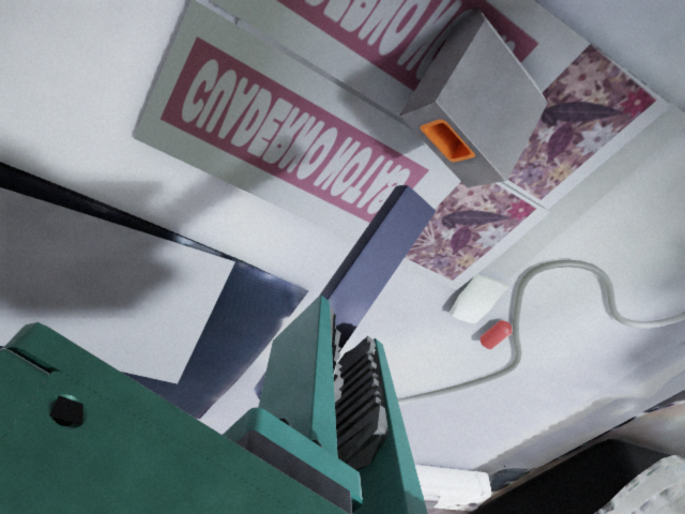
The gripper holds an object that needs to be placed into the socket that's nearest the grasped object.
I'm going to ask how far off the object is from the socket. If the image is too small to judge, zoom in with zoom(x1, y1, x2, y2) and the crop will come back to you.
zoom(300, 100, 560, 360)
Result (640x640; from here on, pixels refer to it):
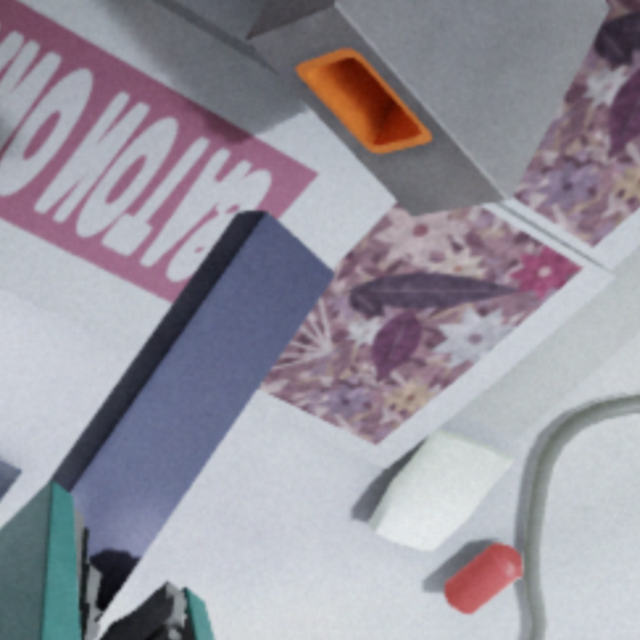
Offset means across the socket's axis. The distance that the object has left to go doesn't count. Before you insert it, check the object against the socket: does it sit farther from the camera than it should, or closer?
Closer
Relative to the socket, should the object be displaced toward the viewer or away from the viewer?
Away from the viewer
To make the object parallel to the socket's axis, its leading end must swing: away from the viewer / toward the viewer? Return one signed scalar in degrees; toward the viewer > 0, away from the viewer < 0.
-10
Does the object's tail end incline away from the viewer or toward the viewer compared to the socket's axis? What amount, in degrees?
10° away
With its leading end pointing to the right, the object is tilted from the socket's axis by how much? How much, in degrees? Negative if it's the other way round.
+4
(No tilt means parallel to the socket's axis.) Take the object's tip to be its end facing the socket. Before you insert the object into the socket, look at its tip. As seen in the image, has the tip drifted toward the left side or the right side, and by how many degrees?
The right side, 4 degrees
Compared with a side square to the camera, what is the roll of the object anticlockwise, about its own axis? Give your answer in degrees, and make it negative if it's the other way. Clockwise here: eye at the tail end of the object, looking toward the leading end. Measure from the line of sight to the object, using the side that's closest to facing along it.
-25
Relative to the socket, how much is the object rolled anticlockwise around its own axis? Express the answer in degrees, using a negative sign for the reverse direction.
+3
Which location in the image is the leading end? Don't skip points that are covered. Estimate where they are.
(287, 241)
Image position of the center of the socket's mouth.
(363, 103)
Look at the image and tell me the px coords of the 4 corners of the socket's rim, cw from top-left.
(302, 72), (354, 54), (425, 134), (371, 147)
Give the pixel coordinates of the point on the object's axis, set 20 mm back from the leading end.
(213, 347)
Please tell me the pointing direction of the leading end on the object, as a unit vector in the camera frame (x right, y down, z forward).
[0.57, -0.81, 0.14]
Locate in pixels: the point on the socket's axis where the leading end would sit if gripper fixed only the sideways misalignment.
(280, 245)
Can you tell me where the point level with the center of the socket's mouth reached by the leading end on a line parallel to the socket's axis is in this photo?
(371, 97)
